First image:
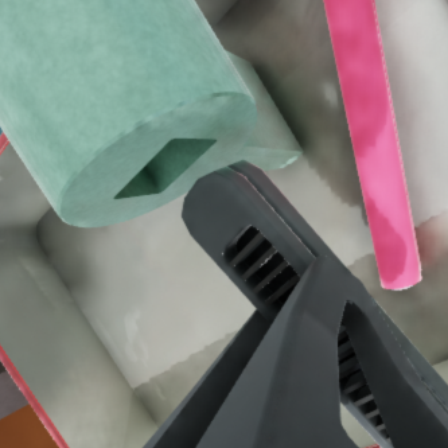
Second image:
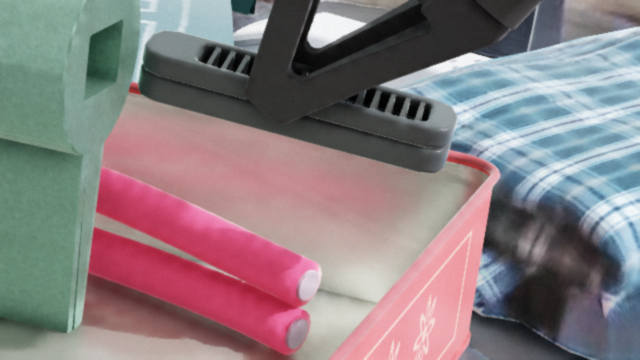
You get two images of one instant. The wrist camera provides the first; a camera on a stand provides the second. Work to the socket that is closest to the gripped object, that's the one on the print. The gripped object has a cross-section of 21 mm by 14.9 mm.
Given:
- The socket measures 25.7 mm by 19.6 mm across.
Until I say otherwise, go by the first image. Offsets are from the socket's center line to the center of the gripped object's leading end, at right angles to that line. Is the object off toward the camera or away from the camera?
toward the camera
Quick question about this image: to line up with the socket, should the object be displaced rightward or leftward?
It should be displaced leftward.
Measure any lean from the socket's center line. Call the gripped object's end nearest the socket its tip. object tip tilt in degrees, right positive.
-10
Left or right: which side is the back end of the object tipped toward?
Right
